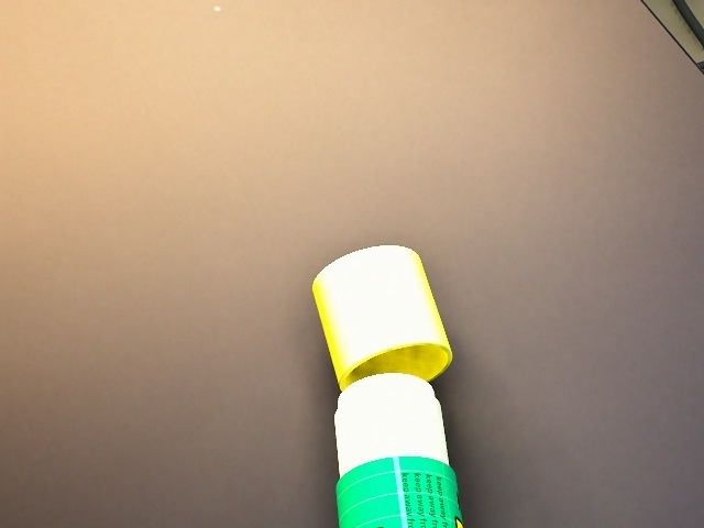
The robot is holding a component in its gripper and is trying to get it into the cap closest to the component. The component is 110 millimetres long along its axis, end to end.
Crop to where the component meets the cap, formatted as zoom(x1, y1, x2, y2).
zoom(200, 238, 490, 528)
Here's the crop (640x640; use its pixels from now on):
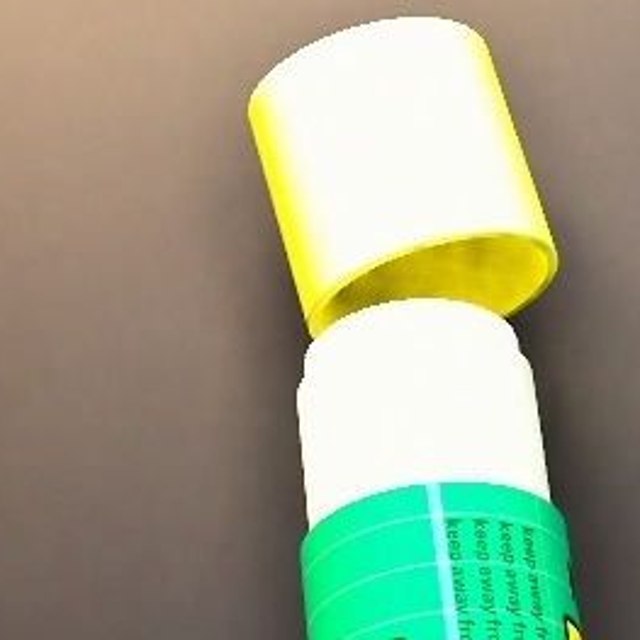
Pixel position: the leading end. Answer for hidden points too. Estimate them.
(410, 351)
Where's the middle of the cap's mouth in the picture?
(433, 296)
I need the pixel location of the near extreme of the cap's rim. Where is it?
(420, 249)
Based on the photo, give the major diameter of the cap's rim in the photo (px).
238
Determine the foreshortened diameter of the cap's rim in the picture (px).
93
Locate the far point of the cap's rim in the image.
(446, 340)
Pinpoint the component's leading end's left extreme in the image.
(305, 368)
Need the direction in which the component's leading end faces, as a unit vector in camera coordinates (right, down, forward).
[-0.09, -0.82, 0.57]
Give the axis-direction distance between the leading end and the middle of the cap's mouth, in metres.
0.006
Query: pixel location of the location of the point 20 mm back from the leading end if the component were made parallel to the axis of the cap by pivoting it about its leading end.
(458, 509)
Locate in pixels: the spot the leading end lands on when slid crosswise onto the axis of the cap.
(447, 339)
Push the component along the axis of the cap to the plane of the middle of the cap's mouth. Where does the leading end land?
(397, 308)
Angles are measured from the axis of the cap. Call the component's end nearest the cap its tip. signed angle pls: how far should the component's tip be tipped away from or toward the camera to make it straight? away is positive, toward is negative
-8°
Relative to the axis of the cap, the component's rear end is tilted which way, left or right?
Left
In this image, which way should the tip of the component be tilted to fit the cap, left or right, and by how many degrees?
Left, 9 degrees
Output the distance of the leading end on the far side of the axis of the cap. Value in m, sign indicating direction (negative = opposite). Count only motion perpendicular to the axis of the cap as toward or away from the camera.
0.000
